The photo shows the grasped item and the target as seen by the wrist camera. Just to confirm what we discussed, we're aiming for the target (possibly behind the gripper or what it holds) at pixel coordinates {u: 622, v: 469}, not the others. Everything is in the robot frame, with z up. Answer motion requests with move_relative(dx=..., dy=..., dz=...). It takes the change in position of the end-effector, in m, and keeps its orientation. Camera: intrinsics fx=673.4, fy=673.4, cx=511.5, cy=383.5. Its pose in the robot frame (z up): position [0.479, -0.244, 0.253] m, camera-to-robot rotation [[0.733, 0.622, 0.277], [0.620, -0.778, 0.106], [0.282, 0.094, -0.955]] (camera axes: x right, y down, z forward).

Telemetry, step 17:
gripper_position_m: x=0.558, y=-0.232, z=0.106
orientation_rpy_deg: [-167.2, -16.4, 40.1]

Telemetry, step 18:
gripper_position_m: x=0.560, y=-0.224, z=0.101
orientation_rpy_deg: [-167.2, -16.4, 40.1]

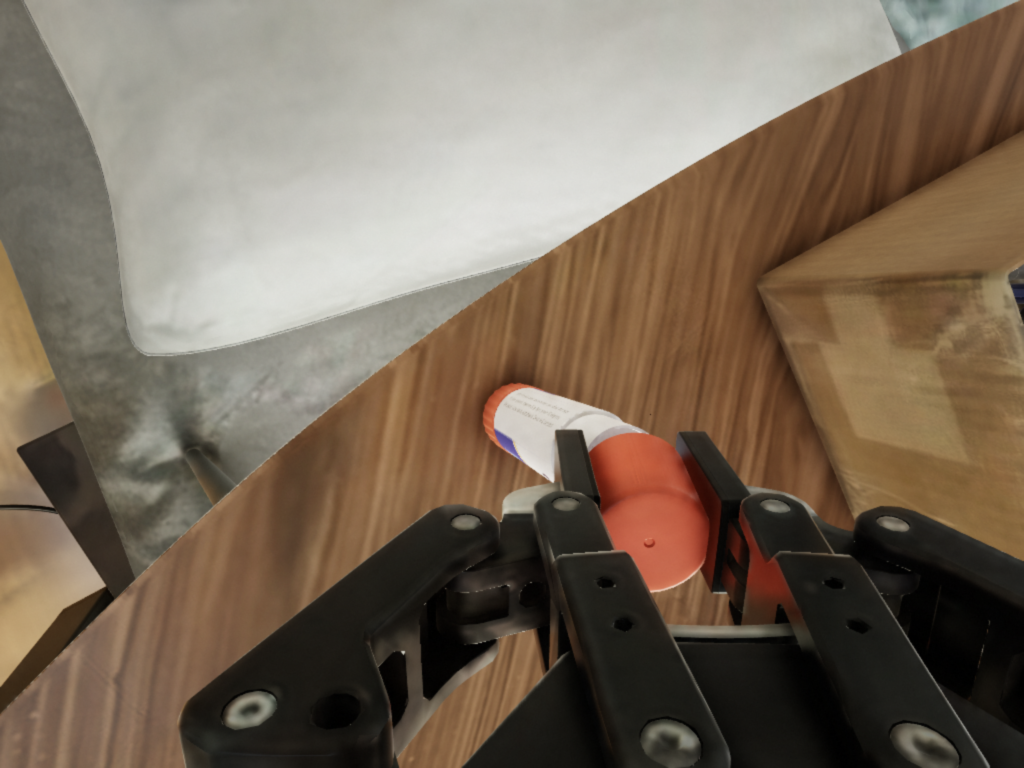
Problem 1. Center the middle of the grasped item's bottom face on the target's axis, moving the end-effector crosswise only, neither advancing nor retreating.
move_relative(dx=0.001, dy=0.002, dz=0.000)
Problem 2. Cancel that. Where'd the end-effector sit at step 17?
x=0.558, y=-0.232, z=0.106
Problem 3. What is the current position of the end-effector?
x=0.560, y=-0.224, z=0.101
